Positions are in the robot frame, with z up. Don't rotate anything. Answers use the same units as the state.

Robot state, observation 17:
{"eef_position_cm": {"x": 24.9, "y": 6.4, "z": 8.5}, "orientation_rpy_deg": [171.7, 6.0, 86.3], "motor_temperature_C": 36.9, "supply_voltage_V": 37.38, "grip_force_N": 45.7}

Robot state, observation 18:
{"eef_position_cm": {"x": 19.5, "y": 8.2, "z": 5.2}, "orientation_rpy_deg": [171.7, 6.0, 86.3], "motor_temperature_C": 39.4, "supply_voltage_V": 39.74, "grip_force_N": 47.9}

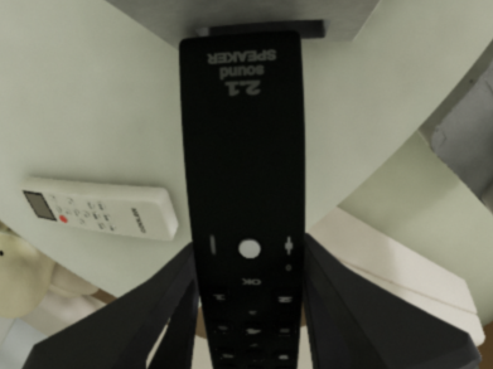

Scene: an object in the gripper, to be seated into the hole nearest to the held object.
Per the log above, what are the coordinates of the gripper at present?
{"x": 19.5, "y": 8.2, "z": 5.2}
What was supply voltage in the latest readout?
39.74 V
